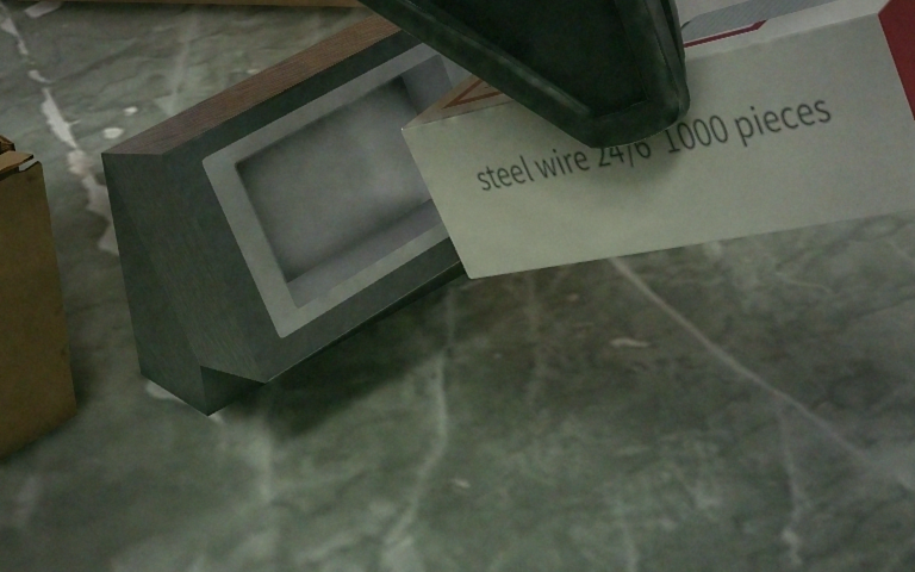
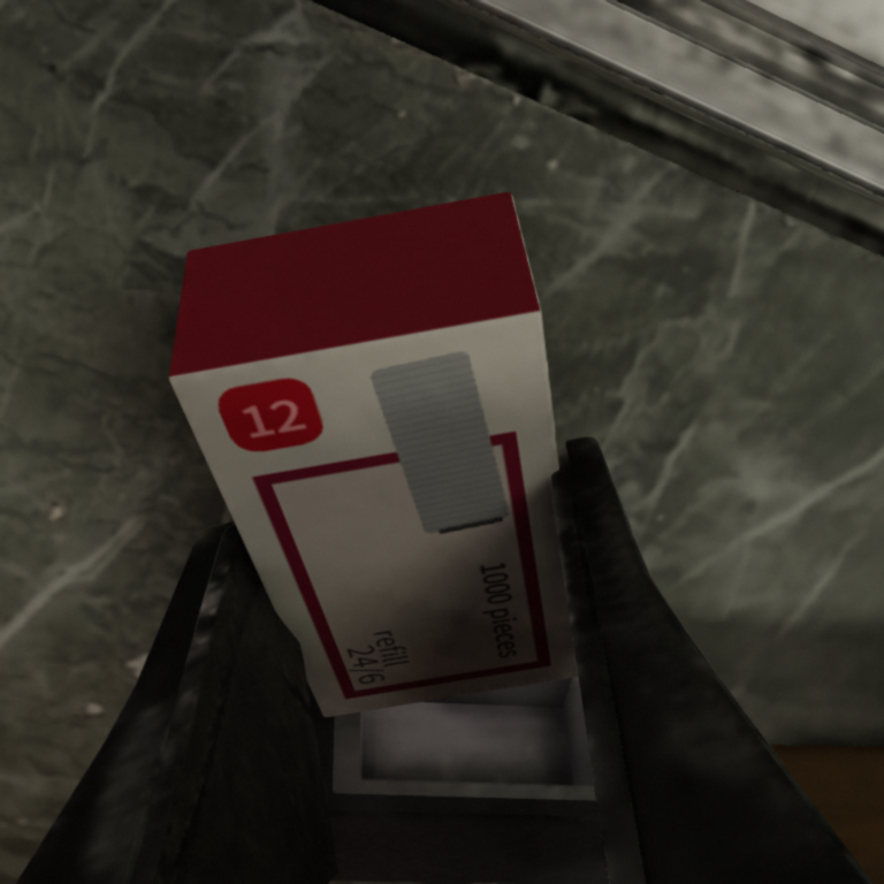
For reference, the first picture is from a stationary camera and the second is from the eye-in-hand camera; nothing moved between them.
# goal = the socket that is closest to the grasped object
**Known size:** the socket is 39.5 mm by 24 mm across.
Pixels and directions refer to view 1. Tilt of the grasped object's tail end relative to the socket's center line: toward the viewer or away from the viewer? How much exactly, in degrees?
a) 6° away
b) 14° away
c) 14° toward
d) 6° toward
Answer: b
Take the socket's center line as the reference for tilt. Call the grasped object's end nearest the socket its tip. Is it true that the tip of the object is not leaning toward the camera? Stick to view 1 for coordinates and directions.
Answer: No
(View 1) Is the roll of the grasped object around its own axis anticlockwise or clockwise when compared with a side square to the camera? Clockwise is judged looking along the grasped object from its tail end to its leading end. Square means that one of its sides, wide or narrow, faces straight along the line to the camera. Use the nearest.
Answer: anticlockwise
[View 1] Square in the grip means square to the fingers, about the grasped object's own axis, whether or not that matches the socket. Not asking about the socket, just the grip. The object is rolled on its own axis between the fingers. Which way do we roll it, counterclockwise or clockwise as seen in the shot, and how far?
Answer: Clockwise, 5°
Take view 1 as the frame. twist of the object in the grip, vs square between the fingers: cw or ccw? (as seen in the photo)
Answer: ccw
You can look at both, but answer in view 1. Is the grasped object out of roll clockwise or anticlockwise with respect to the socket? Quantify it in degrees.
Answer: anticlockwise, 2°
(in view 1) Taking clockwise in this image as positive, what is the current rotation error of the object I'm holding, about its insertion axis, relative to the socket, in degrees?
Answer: -2°
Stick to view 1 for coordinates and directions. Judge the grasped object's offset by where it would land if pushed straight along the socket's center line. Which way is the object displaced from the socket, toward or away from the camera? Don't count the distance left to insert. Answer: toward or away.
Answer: away
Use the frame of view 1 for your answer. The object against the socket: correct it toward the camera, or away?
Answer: toward the camera
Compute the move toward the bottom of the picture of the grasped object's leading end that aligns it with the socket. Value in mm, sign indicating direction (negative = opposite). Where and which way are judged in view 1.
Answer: +5.6
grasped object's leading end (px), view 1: (507, 143)
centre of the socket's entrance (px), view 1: (369, 178)
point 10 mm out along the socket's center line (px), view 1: (405, 179)
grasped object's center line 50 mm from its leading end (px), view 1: (826, 72)
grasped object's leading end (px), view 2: (445, 633)
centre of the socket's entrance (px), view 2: (475, 718)
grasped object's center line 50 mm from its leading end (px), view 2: (381, 397)
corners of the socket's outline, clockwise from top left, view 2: (360, 656), (577, 666), (598, 786), (360, 778)
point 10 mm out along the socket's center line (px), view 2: (485, 684)
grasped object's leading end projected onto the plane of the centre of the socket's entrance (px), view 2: (423, 725)
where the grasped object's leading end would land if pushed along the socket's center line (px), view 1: (410, 142)
